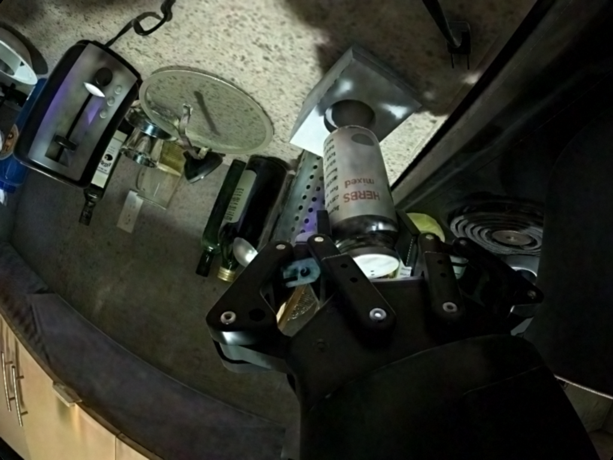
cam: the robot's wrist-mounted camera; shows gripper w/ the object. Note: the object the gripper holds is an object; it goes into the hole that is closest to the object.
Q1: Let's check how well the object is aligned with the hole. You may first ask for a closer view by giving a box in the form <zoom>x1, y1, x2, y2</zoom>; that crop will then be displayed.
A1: <zoom>210, 40, 480, 310</zoom>
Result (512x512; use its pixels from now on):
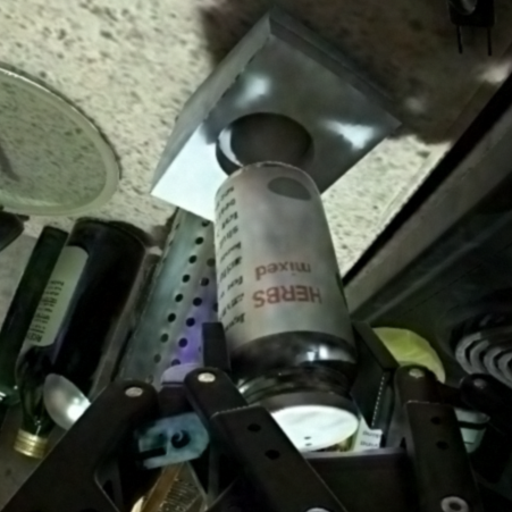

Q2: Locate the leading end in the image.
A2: (266, 199)

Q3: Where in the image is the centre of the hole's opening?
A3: (265, 152)

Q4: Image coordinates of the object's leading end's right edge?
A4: (316, 196)

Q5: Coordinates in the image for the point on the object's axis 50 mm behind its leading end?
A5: (280, 291)

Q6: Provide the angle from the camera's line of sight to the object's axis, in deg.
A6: 42.5°

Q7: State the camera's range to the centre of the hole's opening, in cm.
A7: 24.2 cm

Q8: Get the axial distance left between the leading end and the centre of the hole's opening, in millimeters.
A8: 32.7 mm

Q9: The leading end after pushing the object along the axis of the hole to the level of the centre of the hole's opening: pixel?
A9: (264, 152)

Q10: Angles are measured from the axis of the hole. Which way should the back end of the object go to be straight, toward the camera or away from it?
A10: Away from the camera, by 1.6°.

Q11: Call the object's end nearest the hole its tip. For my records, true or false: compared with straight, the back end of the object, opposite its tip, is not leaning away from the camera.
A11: True

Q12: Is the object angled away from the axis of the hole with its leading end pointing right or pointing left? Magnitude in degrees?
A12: Left, 5.2°

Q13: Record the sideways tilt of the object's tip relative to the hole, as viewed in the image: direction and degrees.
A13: Left, 5.2°
